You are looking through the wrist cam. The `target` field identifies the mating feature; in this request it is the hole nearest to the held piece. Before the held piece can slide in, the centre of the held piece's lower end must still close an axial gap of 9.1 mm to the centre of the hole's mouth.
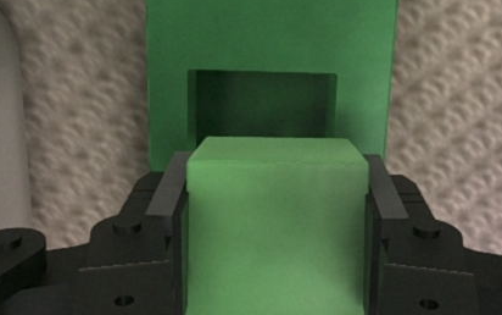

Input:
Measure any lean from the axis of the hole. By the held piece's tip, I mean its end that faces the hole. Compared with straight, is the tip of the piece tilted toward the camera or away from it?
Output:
The tip is tilted 15° away from the camera.
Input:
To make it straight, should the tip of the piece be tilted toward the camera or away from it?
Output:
The tip should be tilted 15° toward the camera.
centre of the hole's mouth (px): (260, 141)
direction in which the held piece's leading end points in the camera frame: [-0.02, -0.03, 1.00]
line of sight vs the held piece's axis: 13°
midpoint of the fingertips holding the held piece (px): (276, 202)
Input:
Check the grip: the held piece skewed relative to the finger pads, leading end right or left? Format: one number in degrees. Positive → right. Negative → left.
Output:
0
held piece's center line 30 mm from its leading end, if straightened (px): (278, 278)
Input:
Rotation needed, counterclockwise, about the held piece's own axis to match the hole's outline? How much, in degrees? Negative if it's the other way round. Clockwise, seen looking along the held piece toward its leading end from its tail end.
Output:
-1
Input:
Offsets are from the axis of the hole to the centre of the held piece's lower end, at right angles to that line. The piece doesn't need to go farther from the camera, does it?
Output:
No, it doesn't.
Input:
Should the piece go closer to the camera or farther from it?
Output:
Closer
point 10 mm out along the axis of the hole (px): (260, 157)
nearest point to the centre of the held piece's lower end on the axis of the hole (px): (260, 155)
